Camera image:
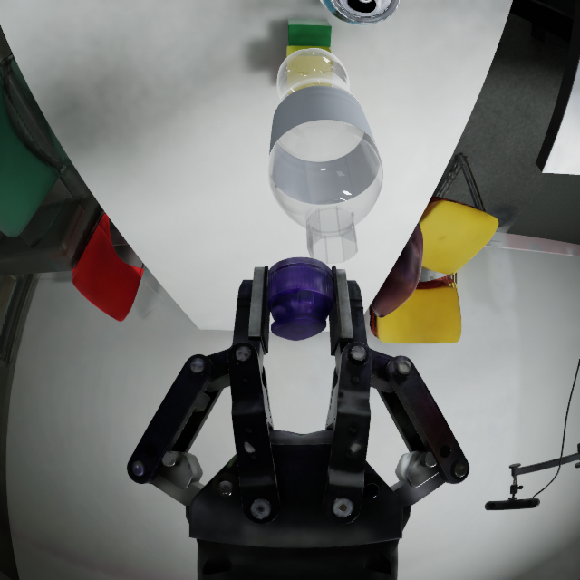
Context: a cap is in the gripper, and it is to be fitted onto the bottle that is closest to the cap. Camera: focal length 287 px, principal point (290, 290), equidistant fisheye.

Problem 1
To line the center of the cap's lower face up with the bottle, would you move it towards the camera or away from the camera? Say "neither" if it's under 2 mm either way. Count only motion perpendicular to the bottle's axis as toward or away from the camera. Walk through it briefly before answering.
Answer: Leading end at (299, 277), bottle at (333, 250)
Gap along the axis ≈ 14.0 mm
Pushed straight on, it lands at (299, 253)
Its miss has a component of 1.1 px away from the camera
Scale that way ≈ 1.09 px/mm
Offset = 1.1 / 1.09 = 1.0 mm
So: neither

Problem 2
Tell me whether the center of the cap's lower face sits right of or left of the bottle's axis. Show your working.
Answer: Leading end at (299, 277), bottle at (333, 250)
Gap along the axis ≈ 14.0 mm
Pushed straight on, it lands at (299, 253)
Its miss has a component of 33.8 px left
Scale that way ≈ 1.97 px/mm
Offset = 33.8 / 1.97 = 17.2 mm
So: left

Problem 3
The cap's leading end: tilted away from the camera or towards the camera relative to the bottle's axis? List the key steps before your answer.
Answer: If it were straight, the cap would be seen about 61° from end-on
It's seen about 55° from end-on
Its back end leans 61 - 55 = 6° towards the camera, so its leading end points away from the camera
So: away

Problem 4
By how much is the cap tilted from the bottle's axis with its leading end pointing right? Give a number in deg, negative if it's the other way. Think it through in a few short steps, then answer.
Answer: Leading end at (299, 277)
20 mm back along its center line: (300, 313)
If it were straight, that would be at (300, 315)
The difference has a component of 0.1 px right
At about 2.2 px/mm, that's 0.1 / 2.2 = 0.0 mm
Its back end leans asin(0.0 / 20) = 0° that way
So: 0

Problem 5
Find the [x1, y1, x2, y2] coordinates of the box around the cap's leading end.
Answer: [267, 256, 332, 294]

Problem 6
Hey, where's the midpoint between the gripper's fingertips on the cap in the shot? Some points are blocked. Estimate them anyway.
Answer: (299, 277)
